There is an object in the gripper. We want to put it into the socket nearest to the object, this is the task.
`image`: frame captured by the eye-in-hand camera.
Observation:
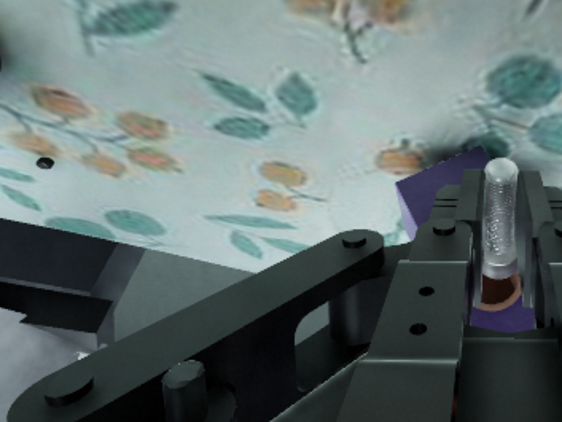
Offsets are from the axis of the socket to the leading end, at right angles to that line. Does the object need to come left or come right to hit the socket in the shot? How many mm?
Left, 2.3 mm
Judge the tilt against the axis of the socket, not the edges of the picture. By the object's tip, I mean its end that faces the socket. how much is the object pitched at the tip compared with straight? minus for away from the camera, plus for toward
+4.4°
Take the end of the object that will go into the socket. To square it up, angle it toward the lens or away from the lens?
Away from the lens
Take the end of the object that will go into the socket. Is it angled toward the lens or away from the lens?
Toward the lens
